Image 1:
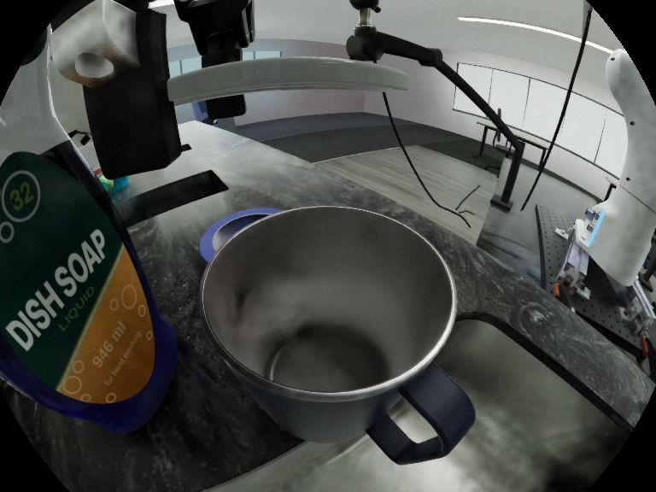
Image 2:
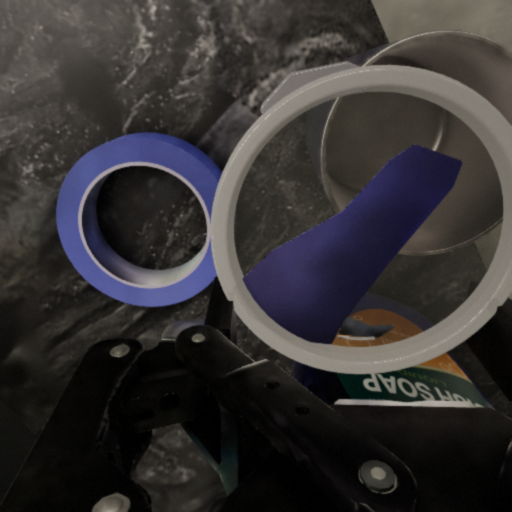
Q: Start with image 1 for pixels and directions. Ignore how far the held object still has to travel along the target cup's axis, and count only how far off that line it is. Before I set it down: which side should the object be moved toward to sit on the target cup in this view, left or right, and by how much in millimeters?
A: Right, 16.9 millimeters
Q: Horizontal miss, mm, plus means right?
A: -16.9 mm
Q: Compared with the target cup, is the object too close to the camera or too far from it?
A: Too far
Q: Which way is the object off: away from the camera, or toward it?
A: away
